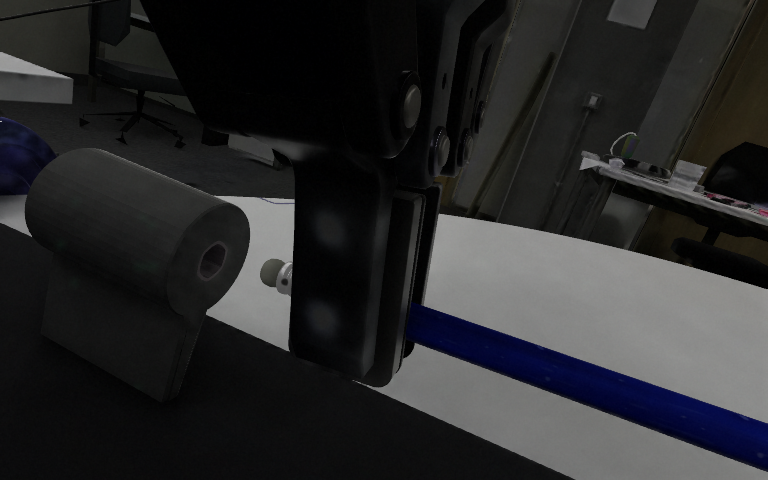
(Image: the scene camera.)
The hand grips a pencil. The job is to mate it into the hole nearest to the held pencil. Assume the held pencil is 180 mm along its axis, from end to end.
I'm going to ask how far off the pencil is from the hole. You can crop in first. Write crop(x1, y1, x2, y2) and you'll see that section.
crop(170, 200, 280, 310)
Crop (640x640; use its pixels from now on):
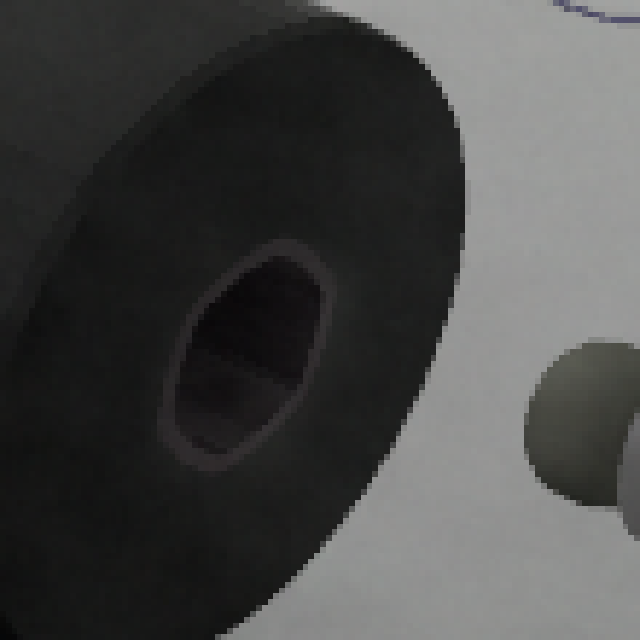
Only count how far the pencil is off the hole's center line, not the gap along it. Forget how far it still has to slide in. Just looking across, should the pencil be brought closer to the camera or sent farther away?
farther away
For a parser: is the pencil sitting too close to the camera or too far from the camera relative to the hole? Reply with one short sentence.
It is too close to the camera.
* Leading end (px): (541, 401)
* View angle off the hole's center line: 58°
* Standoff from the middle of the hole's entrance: 13 mm
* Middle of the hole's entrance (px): (249, 355)
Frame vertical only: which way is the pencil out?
Toward the top
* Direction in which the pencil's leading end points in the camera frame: [-0.92, -0.28, 0.28]
